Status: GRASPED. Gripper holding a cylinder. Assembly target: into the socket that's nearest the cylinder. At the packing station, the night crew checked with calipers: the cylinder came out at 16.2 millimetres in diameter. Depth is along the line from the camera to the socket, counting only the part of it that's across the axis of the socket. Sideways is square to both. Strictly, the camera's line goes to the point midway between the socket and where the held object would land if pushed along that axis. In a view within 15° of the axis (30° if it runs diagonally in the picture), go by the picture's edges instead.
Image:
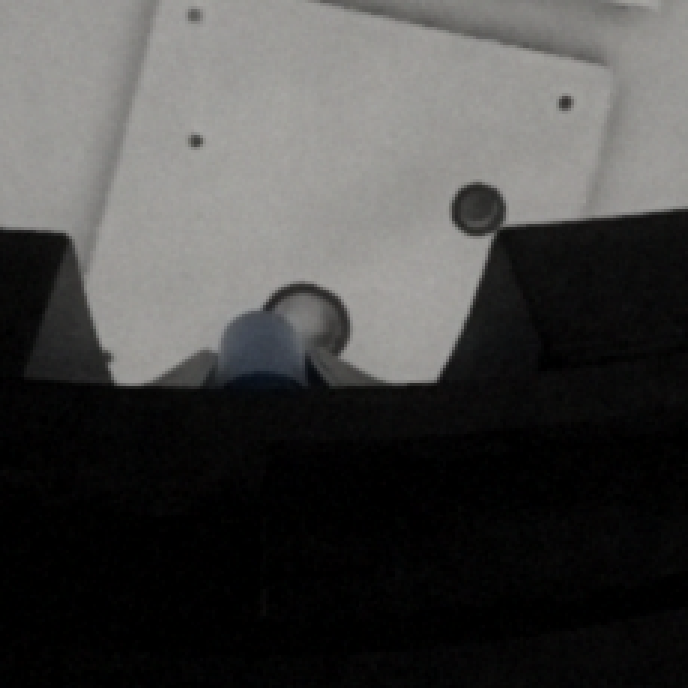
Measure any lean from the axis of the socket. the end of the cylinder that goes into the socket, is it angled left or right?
left

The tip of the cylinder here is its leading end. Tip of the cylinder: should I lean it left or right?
Right.

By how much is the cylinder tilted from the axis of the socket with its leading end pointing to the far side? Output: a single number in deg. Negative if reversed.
+7.8

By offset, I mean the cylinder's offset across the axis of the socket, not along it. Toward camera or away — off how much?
3 mm toward the camera.

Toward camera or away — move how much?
3 mm away from the camera.
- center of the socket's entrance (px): [304, 327]
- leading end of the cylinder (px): [260, 347]
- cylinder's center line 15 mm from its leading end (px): [260, 365]
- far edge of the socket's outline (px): [289, 357]
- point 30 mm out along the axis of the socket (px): [287, 365]
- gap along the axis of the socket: 36 mm
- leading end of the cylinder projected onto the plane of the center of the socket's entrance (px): [285, 304]
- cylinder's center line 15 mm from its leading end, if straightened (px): [246, 370]
